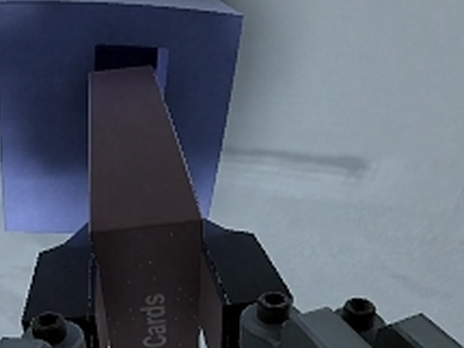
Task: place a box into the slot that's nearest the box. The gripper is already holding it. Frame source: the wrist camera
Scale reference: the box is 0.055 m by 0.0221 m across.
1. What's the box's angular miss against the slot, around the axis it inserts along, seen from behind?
10 degrees counterclockwise

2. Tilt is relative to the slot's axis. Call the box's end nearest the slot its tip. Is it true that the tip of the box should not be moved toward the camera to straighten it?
Yes

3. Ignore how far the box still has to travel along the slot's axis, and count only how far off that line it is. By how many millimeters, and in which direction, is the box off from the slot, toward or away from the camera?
5 mm away from the camera

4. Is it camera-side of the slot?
No.
